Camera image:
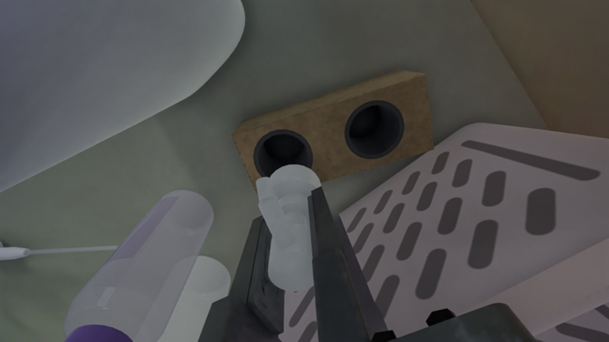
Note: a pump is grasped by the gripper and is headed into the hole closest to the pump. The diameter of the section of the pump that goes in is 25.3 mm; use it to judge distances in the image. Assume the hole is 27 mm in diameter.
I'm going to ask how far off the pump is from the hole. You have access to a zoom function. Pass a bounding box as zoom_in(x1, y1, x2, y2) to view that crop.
zoom_in(160, 100, 390, 330)
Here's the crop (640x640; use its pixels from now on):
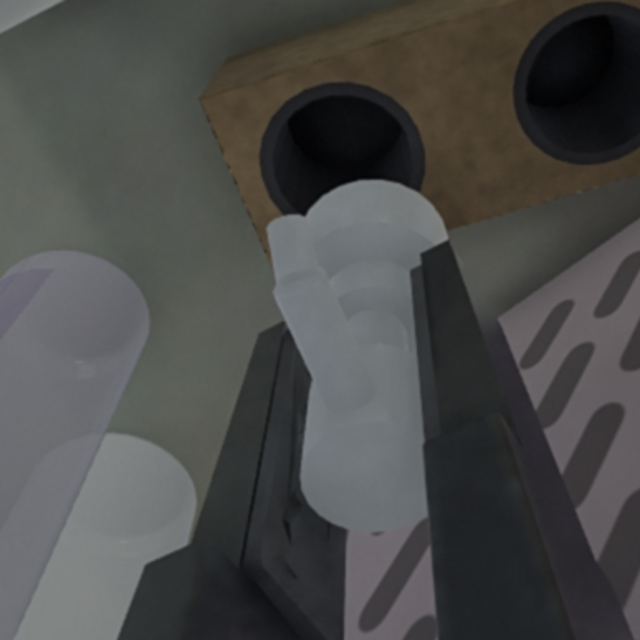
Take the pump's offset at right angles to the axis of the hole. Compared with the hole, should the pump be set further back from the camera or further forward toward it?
Further forward
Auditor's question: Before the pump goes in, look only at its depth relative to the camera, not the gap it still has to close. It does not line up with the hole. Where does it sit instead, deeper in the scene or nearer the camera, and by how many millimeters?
Deeper in the scene, 6.0 mm
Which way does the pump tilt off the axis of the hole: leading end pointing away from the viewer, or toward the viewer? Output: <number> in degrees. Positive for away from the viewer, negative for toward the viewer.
+1
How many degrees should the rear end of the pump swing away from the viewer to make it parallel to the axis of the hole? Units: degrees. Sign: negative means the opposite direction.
+1
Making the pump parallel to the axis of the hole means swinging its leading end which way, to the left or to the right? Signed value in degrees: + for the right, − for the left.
-1
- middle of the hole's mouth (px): (343, 163)
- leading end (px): (373, 247)
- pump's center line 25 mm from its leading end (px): (372, 330)
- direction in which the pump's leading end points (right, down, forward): [-0.03, -0.39, 0.92]
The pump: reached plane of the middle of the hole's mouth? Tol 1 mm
no
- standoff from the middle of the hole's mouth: 23.2 mm
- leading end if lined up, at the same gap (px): (340, 214)
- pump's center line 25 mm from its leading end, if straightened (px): (377, 332)
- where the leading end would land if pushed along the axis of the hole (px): (370, 192)
